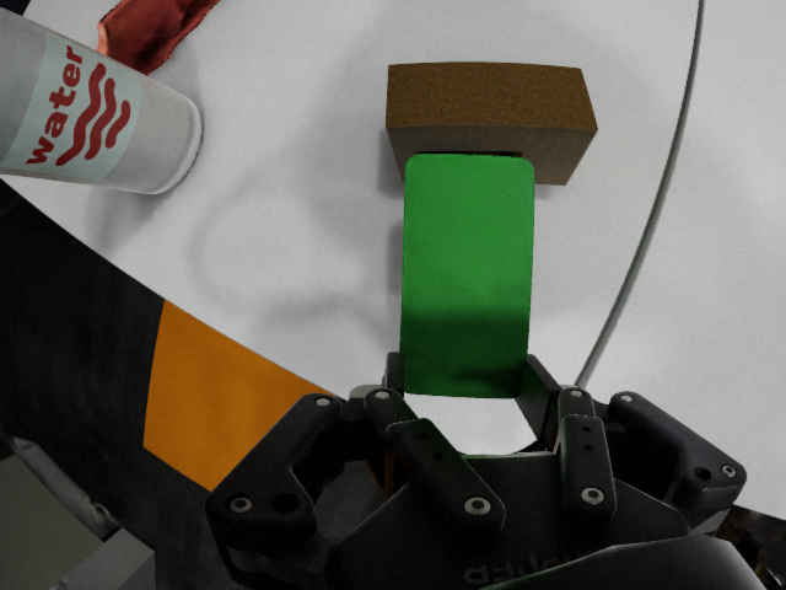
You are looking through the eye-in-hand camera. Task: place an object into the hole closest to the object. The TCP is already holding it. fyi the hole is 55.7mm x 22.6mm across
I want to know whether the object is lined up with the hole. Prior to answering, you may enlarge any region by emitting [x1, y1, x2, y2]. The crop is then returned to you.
[240, 0, 710, 470]
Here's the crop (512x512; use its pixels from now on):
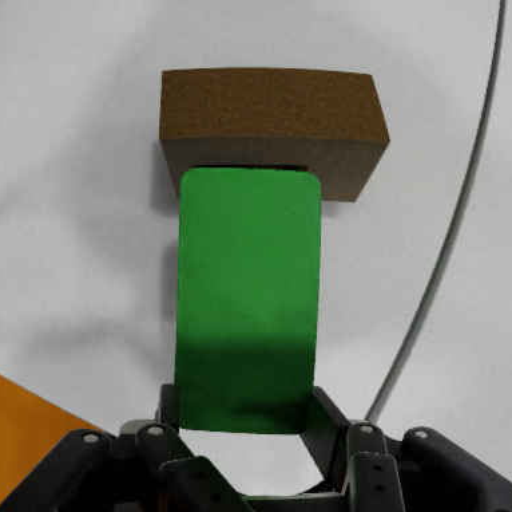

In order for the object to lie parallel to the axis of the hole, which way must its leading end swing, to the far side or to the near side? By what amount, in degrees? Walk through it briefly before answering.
If it were straight, the object would be seen about 59° from end-on
It's seen about 75° from end-on
Its rear end leans 75 - 59 = 16° to the far side, so its leading end points to the near side
So: far side, 16°

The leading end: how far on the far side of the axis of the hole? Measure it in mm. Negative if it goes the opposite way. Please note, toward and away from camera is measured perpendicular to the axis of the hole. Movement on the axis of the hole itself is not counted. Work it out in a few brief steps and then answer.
Leading end at (250, 175), hole at (249, 176)
Gap along the axis ≈ 17.5 mm
Pushed straight in, it lands at (248, 140)
Its miss has a component of 35.9 px to the near side
Scale that way ≈ 1.16 px/mm
Offset = 35.9 / 1.16 = 30.9 mm
So: -30.9

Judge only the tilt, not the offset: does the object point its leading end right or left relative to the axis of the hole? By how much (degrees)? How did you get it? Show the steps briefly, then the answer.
Leading end at (250, 175)
50 mm back along its center line: (247, 297)
If it were straight, that would be at (255, 294)
The difference has a component of 7.4 px left
At about 2.59 px/mm, that's 7.4 / 2.59 = 2.9 mm
Its rear end leans asin(2.9 / 50) = 3° that way, so its leading end points right
So: right, 3°

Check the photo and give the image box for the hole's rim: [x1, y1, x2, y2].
[190, 165, 308, 188]

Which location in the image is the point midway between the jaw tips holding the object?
(239, 402)

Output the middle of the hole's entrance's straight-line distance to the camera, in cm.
20.8 cm

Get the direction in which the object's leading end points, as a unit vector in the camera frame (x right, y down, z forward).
[0.03, -0.99, -0.10]
